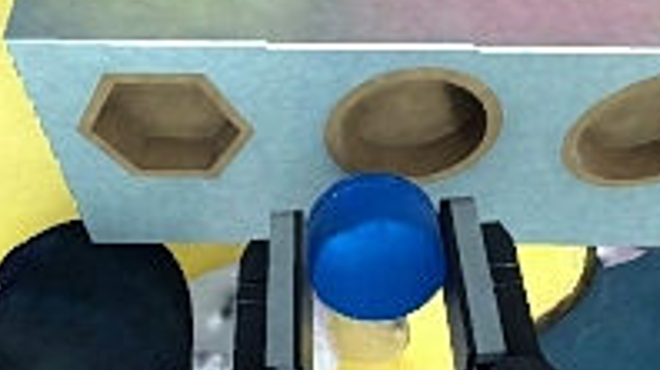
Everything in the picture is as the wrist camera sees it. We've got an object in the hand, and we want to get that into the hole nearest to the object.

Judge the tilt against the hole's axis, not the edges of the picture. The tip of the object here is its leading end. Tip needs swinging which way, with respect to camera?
Toward the camera.
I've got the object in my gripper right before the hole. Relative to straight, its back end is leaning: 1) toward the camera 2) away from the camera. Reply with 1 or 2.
1
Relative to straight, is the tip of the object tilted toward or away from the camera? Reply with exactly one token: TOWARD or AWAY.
AWAY
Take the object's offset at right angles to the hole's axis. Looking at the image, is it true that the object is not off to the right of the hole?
Yes
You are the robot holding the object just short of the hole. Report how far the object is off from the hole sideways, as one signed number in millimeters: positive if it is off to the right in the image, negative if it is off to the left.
-11.2 mm
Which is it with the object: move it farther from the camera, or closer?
Move it closer to the camera, 7.1 mm.
